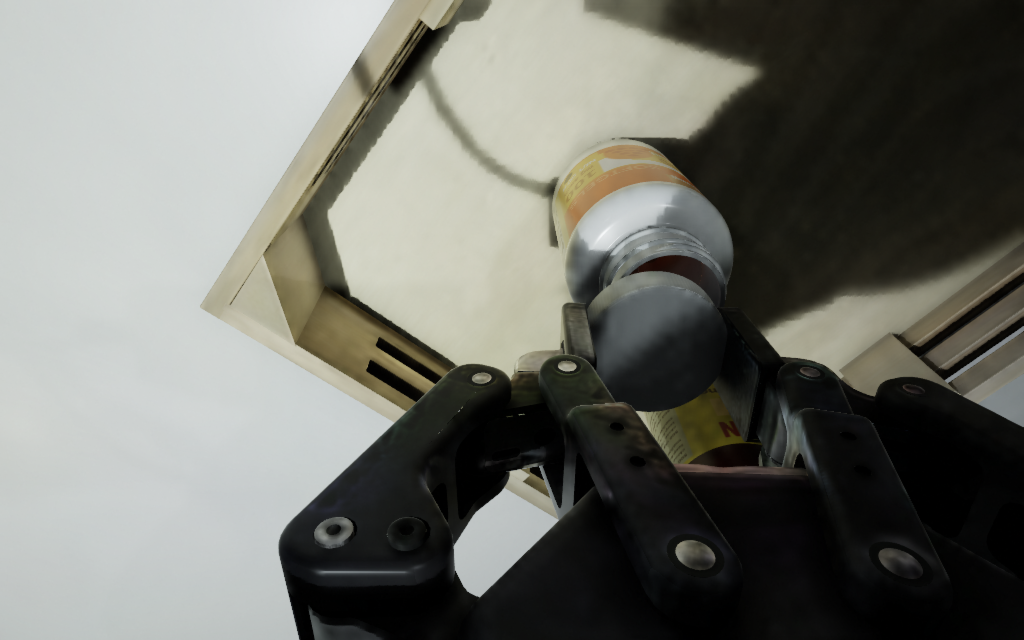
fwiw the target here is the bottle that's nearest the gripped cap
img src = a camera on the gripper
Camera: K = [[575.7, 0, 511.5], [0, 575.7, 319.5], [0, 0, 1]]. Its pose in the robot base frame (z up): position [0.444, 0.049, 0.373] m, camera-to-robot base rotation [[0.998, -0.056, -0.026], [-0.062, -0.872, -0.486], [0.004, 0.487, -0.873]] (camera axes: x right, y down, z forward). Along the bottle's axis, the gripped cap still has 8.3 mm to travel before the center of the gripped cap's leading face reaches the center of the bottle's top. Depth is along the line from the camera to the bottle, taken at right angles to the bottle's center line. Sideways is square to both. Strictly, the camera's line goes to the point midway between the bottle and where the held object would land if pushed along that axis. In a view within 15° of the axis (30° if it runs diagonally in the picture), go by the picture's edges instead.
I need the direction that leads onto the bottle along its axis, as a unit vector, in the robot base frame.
[0.00, 0.00, -1.00]

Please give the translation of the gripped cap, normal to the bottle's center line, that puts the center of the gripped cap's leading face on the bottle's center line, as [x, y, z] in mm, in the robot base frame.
[7.4, 5.4, 0.0]

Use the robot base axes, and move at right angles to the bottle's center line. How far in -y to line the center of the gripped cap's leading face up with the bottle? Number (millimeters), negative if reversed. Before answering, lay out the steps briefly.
Move right ≈ 9.0 mm, along [0.91, 0.41, 0.00]
Move away from the camera ≈ -1.9 mm, along [0.41, -0.91, 0.00]
y: 9.0 × 0.41 + -1.9 × -0.91 = 5.4 mm
=> -5.4

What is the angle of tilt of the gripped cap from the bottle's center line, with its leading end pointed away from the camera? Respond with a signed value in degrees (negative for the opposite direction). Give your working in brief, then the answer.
If it were straight, the gripped cap would be seen about 33° from end-on
It's seen about 30° from end-on
Its tail end leans 33 - 30 = 3° toward the camera, so its leading end points away from the camera
=> +3

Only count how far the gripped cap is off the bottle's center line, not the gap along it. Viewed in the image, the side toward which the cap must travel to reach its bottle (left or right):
Right

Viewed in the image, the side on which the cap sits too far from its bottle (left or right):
Left

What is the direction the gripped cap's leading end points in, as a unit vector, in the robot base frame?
[0.02, -0.05, -1.00]

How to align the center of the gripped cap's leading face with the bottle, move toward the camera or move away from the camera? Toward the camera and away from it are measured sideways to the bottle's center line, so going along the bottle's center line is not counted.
toward

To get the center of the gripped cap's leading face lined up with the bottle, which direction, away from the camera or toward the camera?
toward

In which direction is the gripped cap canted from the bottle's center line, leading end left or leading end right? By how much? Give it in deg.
0°

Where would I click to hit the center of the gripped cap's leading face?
(648, 334)

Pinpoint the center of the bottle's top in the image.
(667, 303)

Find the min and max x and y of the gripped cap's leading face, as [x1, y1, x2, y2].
[579, 270, 717, 392]

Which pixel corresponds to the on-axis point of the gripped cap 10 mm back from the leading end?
(654, 351)

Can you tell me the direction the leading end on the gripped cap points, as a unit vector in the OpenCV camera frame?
[0.02, -0.44, 0.90]

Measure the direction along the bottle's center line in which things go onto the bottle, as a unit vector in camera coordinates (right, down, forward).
[0.00, -0.49, 0.87]

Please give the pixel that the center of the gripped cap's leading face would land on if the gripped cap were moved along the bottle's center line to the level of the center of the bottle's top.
(642, 320)

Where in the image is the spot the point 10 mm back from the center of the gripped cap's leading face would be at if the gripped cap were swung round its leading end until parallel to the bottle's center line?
(655, 353)

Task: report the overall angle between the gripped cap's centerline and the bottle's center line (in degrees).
3°
